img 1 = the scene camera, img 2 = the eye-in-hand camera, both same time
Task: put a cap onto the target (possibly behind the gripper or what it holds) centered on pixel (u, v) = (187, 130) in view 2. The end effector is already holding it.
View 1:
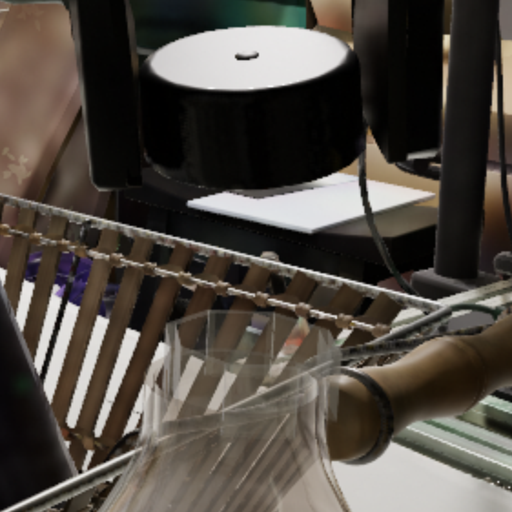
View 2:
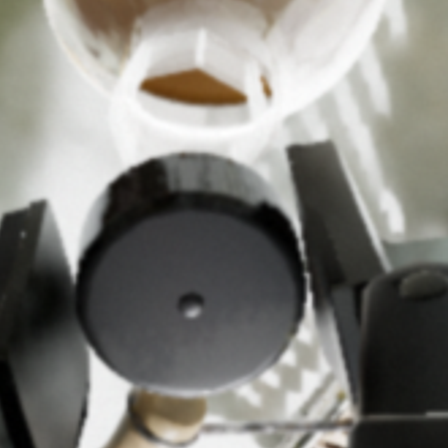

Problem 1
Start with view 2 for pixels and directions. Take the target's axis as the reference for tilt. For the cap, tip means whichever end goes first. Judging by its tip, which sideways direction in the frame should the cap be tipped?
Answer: Right

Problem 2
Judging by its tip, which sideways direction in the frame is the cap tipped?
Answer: Left

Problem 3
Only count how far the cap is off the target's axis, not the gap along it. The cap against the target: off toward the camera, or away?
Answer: away

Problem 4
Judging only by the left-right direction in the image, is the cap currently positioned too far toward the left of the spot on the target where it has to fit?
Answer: No

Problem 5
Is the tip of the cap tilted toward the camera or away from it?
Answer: away

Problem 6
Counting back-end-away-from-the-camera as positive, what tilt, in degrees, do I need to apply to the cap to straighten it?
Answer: 11 degrees
